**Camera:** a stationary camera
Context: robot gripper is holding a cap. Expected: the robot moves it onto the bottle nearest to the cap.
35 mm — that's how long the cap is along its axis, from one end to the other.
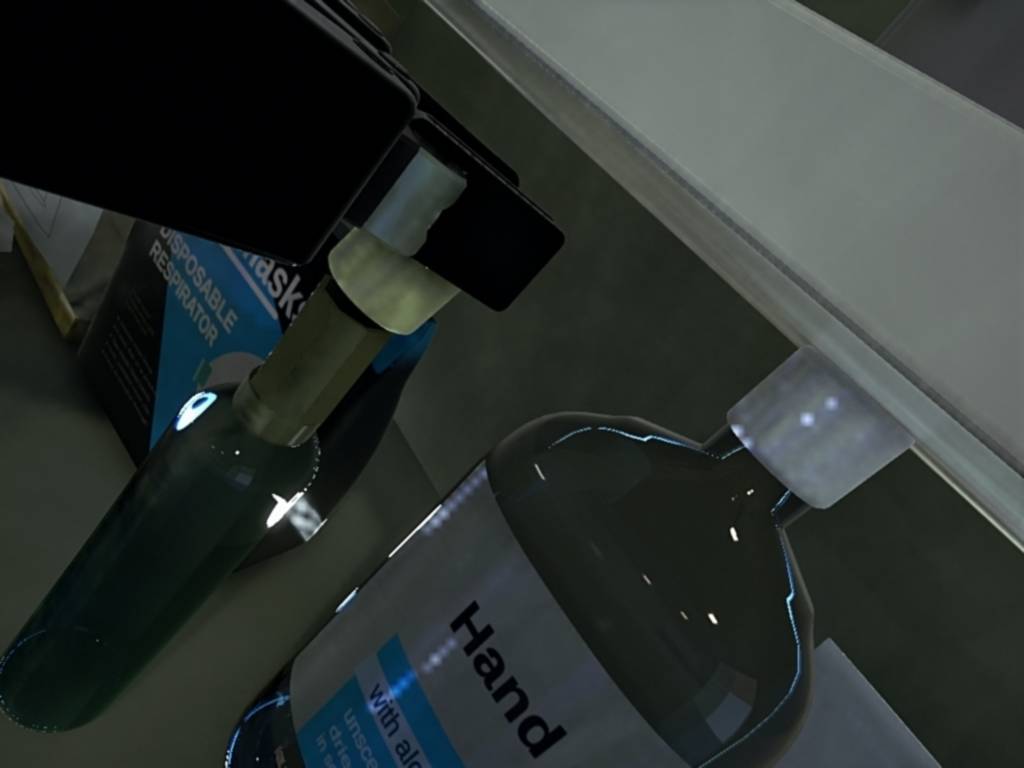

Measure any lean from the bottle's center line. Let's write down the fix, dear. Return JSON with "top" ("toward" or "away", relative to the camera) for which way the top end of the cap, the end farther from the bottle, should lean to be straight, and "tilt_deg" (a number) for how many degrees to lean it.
{"top": "toward", "tilt_deg": 3}

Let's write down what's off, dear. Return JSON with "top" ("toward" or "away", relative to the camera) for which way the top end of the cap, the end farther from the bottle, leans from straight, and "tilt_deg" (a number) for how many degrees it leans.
{"top": "away", "tilt_deg": 3}

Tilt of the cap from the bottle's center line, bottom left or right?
Left

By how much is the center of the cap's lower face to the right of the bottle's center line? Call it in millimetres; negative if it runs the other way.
0.8

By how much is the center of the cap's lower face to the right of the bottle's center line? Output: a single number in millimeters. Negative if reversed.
0.8

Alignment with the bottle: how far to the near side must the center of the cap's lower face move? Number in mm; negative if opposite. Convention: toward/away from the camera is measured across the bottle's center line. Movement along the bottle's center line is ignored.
-1.5

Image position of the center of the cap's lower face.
(370, 295)

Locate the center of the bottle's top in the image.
(358, 304)

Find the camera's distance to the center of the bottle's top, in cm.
14.2 cm

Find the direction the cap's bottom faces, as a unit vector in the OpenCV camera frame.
[-0.74, 0.62, 0.26]

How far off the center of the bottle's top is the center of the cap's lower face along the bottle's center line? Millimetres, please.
4.1 mm

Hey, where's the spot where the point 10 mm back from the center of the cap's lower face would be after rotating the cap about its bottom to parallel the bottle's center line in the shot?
(395, 261)

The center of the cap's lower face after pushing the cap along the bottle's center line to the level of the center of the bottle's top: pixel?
(360, 308)
